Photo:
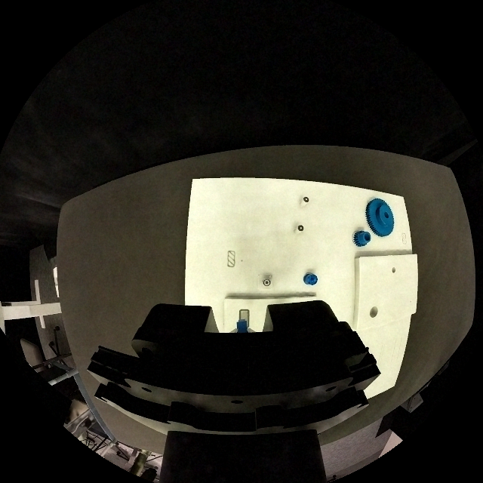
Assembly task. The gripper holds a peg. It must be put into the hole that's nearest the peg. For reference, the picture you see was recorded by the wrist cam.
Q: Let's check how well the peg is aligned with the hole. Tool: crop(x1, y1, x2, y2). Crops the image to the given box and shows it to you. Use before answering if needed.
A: crop(180, 280, 280, 380)
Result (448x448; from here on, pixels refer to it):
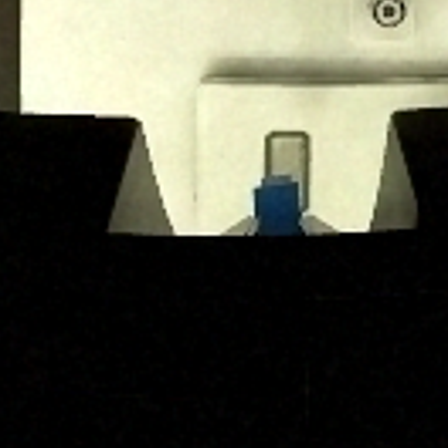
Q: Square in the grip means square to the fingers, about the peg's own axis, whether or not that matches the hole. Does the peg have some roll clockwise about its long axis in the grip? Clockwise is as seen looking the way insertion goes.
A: No
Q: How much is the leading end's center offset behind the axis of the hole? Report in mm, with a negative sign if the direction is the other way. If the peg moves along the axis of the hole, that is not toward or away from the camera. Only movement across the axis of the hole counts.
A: -0.2
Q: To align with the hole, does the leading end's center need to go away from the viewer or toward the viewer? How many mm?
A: Away, 0.2 mm
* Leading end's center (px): (280,212)
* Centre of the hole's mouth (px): (287,173)
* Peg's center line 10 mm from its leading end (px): (281,229)
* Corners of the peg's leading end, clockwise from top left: (260,177), (290,174), (300,245), (270,249)
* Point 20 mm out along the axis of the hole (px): (287,194)
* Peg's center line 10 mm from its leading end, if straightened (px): (280,226)
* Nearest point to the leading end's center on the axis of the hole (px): (288,213)
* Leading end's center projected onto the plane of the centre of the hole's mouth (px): (280,172)
